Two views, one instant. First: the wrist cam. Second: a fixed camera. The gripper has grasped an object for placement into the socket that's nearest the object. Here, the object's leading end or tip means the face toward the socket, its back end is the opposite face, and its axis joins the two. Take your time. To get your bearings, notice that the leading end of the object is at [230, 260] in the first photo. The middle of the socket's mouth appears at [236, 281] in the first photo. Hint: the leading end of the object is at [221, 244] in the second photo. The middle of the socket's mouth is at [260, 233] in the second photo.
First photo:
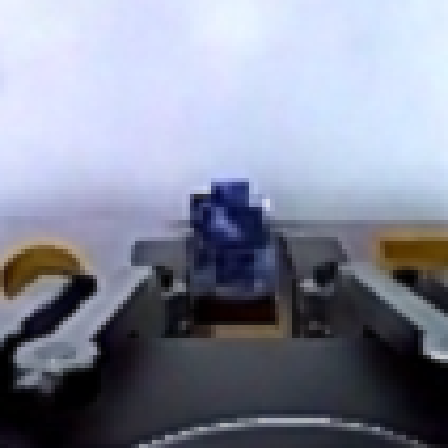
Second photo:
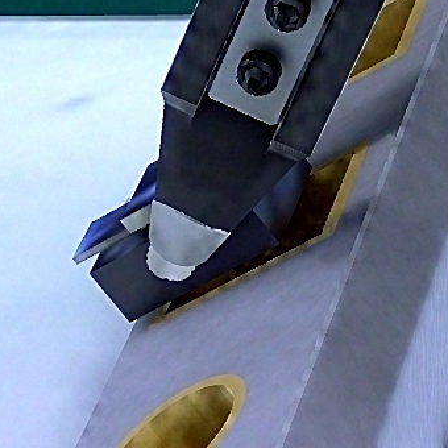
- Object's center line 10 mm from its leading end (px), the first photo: [232, 232]
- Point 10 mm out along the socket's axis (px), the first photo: [238, 253]
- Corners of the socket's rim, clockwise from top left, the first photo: [194, 238], [276, 239], [281, 327], [193, 326]
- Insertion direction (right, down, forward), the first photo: [-0.03, 0.75, 0.66]
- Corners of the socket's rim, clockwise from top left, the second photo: [203, 232], [354, 151], [321, 234], [164, 314]
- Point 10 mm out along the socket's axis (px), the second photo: [214, 178]
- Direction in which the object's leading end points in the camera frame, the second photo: [0.60, 0.75, 0.26]
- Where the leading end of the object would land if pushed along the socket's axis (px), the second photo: [229, 253]
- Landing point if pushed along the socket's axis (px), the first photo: [230, 265]

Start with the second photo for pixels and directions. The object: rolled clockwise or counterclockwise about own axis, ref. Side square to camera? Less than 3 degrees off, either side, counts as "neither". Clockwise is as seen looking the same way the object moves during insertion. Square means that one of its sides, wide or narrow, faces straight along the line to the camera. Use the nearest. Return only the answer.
Clockwise

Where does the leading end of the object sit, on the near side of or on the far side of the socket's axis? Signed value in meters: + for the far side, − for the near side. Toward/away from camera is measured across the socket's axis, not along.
0.0016

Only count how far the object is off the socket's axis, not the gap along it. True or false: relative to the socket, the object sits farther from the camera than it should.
True

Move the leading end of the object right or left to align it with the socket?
Right

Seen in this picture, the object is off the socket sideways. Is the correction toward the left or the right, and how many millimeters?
Toward the right, 4.9 mm

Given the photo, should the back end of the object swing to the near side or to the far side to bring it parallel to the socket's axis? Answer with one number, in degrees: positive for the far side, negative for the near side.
0
